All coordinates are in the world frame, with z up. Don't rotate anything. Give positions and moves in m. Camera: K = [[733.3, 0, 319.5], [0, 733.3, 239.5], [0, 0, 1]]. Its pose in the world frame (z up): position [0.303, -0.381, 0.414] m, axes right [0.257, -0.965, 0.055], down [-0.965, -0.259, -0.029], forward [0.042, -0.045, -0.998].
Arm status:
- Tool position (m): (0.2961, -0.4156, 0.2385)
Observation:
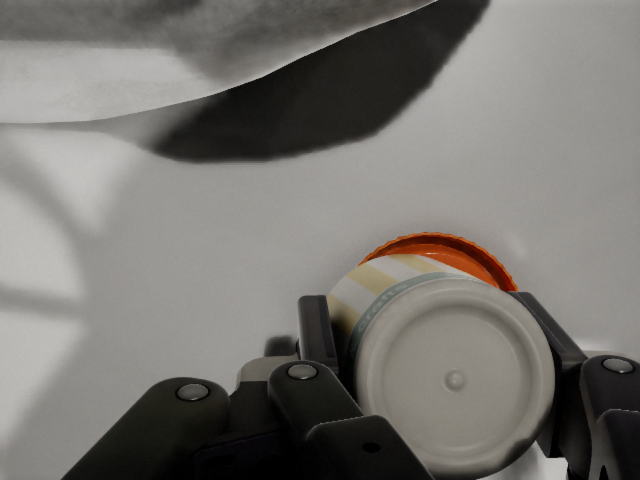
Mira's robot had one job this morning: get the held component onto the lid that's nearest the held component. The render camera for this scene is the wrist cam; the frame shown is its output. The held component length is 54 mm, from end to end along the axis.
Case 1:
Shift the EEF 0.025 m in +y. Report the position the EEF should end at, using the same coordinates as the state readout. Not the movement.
(0.2961, -0.3906, 0.2385)

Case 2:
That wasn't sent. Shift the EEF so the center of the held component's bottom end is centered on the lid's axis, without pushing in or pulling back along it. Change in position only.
(0.0053, -0.0074, 0.0000)
